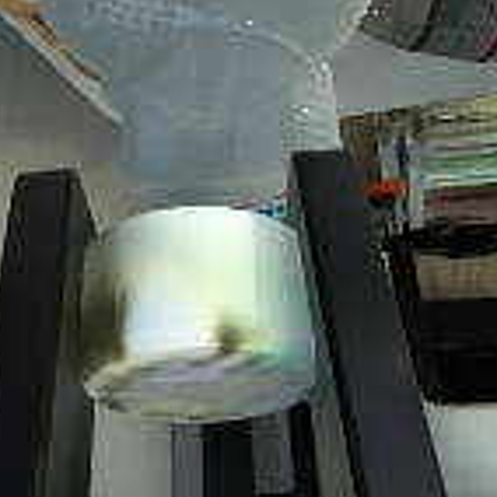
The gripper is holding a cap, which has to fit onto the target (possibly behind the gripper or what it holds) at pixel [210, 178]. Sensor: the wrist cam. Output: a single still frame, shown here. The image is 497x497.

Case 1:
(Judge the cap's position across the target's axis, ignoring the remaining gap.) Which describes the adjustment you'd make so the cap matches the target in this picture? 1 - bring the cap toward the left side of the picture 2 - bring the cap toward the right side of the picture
2
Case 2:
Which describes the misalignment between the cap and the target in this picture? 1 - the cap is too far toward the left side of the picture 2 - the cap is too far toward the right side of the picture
1
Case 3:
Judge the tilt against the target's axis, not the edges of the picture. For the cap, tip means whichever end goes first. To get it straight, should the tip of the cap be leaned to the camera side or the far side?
Lean it 12° to the camera side.
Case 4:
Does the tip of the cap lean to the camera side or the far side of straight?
It leans to the far side, by 12°.
